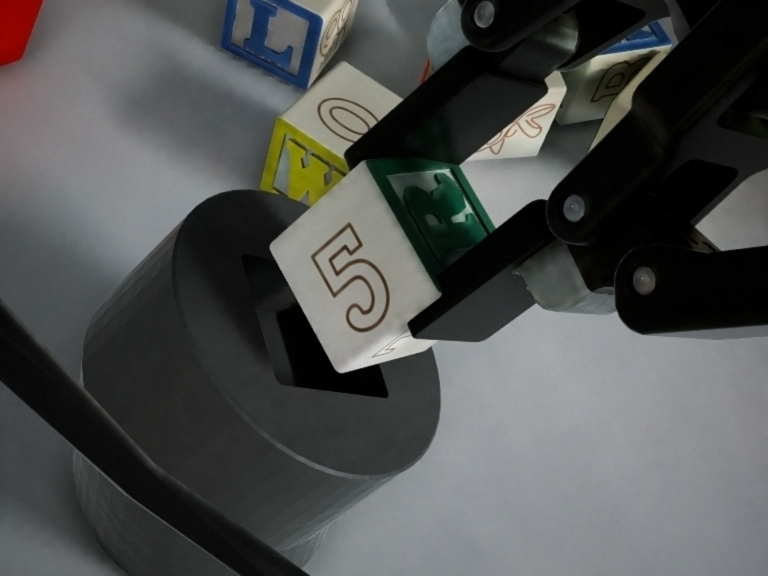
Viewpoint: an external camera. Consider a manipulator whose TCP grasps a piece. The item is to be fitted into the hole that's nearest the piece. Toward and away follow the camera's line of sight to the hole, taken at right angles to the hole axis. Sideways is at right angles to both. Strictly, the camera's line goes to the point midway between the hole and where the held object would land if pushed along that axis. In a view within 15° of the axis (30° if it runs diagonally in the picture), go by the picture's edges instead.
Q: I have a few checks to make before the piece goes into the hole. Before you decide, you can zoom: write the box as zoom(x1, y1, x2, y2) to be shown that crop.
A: zoom(160, 130, 550, 520)
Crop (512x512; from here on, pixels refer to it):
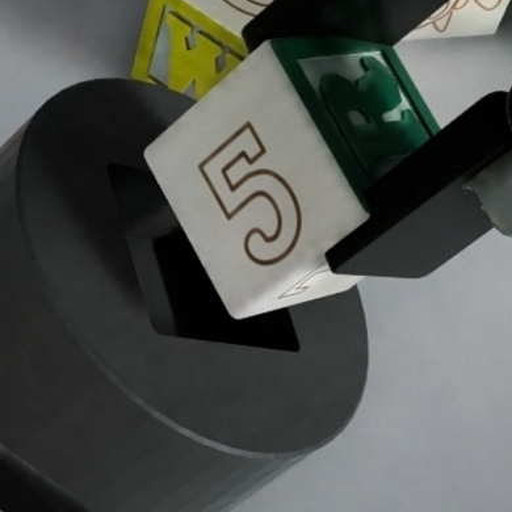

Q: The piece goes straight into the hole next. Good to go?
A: No. Twist the piece 18.0° clockwise, as seen from its back end. Shift the piece 3.4 mm away from the camera. Then guide it straight in.

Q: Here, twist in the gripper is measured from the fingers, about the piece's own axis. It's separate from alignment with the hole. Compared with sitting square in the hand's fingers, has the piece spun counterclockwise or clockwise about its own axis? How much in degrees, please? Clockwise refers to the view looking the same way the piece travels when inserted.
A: Counterclockwise, 12.6°

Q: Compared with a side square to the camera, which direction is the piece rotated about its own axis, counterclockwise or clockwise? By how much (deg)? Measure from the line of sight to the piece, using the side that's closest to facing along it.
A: Clockwise, 16.4°

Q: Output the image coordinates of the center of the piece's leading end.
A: (246, 223)

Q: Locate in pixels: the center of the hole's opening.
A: (204, 258)

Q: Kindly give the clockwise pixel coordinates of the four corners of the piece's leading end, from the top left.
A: (137, 151), (259, 132), (348, 291), (231, 324)

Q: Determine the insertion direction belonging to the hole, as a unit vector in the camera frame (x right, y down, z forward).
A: [-0.63, 0.53, 0.56]

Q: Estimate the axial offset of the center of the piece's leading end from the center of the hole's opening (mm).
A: 13.3 mm

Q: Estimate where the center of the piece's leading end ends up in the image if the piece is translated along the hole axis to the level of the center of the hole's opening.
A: (194, 266)

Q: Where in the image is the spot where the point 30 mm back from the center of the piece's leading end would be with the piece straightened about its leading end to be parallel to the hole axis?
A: (372, 116)

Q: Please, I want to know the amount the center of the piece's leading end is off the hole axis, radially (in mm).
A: 3.4 mm
